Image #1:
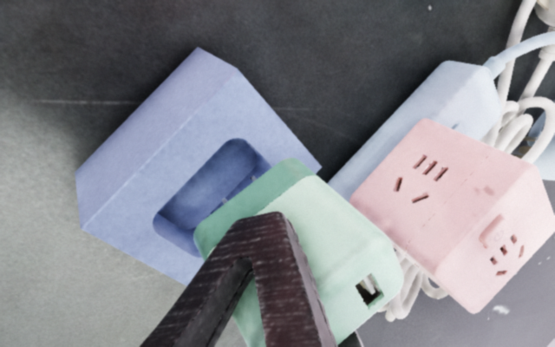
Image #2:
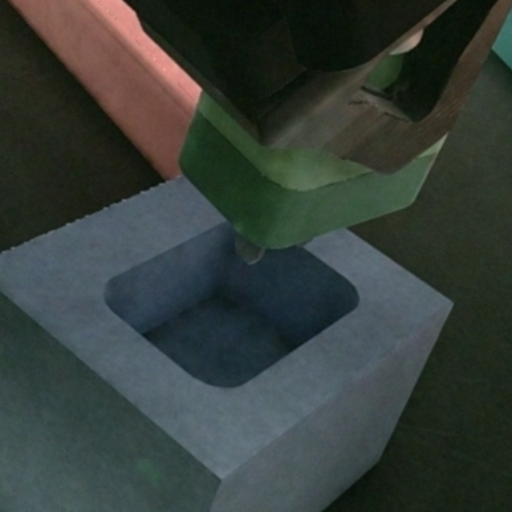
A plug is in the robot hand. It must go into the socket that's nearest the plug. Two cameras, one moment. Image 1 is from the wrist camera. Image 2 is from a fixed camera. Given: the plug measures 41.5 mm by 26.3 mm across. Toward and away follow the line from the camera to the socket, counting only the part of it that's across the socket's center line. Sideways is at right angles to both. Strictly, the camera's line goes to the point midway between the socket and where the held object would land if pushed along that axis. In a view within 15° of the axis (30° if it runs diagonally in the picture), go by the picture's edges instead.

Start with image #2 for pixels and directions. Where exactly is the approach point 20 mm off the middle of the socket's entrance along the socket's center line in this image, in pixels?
[268, 204]
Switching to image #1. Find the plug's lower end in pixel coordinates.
[239, 190]
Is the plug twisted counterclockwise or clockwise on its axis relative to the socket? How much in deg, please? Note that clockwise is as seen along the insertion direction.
9.9 degrees clockwise
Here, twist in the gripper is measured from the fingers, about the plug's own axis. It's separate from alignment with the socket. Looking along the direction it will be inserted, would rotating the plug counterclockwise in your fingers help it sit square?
Yes
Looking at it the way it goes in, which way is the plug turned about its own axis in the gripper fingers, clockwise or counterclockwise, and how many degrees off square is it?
1.9° clockwise
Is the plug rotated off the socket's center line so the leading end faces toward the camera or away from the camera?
toward
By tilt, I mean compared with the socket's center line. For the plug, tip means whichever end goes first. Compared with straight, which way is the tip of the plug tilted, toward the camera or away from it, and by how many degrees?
Toward the camera, 3.6°
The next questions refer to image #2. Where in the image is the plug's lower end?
[269, 249]
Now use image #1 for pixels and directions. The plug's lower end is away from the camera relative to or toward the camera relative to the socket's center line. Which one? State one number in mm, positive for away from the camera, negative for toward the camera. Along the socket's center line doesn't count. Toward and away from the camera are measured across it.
-2.5
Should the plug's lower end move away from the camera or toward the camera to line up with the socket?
away
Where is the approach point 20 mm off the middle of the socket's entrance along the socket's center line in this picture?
[239, 229]
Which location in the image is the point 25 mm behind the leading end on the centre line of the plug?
[271, 230]
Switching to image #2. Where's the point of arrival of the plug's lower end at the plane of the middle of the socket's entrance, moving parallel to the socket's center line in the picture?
[260, 274]
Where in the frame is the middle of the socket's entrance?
[236, 293]
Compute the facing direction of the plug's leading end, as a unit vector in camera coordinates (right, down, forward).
[-0.30, 0.79, 0.54]
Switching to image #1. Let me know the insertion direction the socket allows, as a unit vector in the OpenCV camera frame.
[-0.45, -0.41, 0.79]
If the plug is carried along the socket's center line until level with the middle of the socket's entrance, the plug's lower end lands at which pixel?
[233, 183]
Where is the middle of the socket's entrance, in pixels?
[219, 200]
